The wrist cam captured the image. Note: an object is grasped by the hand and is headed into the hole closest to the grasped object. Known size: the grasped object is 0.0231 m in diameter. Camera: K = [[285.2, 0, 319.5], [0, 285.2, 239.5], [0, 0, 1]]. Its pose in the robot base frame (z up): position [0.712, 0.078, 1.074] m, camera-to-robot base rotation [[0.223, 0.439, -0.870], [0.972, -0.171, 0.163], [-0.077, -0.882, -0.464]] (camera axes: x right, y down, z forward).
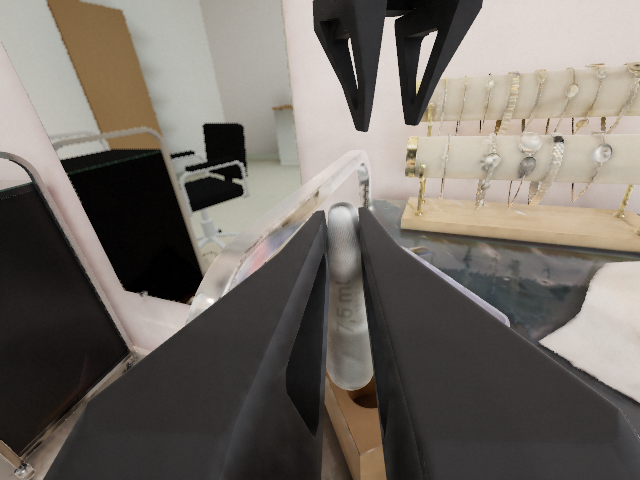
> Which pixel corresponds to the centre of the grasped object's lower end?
(350, 370)

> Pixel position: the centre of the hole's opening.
(368, 386)

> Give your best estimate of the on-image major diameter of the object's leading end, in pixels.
44 px

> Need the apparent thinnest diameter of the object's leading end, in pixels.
41 px

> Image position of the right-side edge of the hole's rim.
(392, 387)

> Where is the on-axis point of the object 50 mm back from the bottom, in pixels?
(346, 295)

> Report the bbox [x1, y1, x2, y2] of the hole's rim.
[346, 366, 391, 408]

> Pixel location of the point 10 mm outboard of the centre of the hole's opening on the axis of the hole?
(368, 373)

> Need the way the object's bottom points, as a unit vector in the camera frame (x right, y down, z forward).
[0.10, 0.82, 0.56]

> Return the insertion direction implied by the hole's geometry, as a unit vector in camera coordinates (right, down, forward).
[0.08, 0.88, 0.46]

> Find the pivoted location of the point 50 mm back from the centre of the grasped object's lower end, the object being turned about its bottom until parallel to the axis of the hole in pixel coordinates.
(347, 285)

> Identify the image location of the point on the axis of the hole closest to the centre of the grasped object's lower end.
(368, 356)

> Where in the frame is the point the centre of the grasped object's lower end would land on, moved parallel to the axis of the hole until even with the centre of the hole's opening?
(352, 399)

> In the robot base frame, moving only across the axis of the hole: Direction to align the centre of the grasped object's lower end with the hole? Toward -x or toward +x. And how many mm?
-x, 4.7 mm

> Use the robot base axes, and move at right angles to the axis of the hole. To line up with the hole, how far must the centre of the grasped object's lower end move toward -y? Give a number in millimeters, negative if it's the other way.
-11.0

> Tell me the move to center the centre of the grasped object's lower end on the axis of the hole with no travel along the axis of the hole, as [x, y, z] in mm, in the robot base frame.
[-4.7, 11.0, 0.0]

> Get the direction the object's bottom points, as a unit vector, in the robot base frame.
[-0.11, 0.04, -0.99]

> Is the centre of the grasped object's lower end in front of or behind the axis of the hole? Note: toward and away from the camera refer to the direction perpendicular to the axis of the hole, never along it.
In front

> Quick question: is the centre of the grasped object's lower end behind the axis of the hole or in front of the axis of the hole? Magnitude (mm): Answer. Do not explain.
In front, 8.0 mm

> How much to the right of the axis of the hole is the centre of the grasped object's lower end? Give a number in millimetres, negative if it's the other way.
-8.8

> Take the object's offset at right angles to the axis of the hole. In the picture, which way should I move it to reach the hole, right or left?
right

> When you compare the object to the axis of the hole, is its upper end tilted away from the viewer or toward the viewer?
Toward
